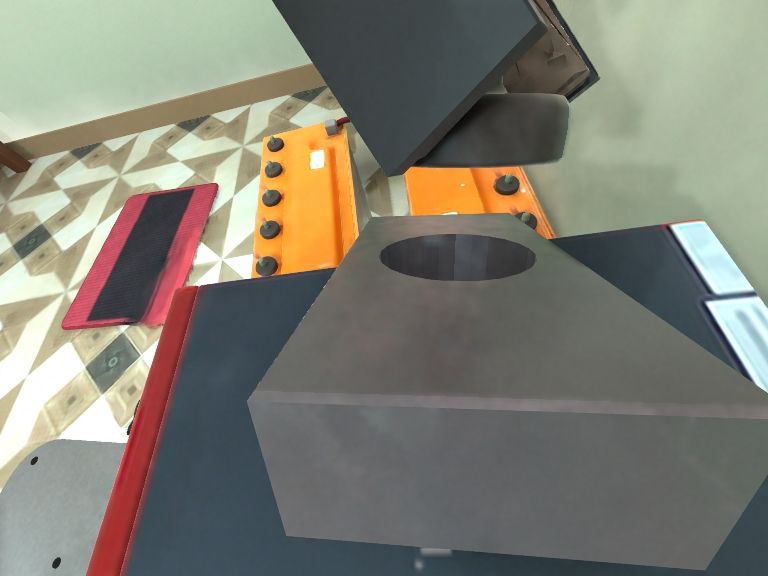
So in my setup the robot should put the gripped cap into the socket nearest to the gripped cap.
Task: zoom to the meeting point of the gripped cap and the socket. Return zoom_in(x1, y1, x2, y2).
zoom_in(340, 40, 700, 400)
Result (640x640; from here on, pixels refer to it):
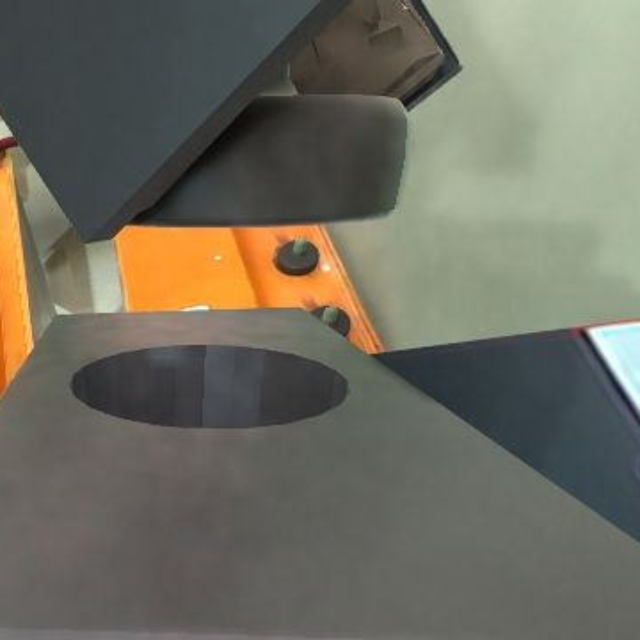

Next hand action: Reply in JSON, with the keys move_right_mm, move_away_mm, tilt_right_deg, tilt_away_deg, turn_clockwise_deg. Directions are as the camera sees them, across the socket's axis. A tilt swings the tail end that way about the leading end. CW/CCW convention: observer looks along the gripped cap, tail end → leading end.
{"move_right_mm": -2.3, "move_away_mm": 1.7, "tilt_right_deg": -2, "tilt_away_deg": 2, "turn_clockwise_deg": 0}
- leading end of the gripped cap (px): [229, 214]
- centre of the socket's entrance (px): [202, 377]
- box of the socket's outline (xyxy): [69, 344, 350, 429]
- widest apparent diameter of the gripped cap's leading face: 322 px
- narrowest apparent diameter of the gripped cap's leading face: 23 px
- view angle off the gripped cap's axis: 86°

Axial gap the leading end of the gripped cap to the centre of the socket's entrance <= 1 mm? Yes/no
no
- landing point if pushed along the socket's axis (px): [220, 382]
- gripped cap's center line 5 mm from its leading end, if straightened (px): [231, 168]
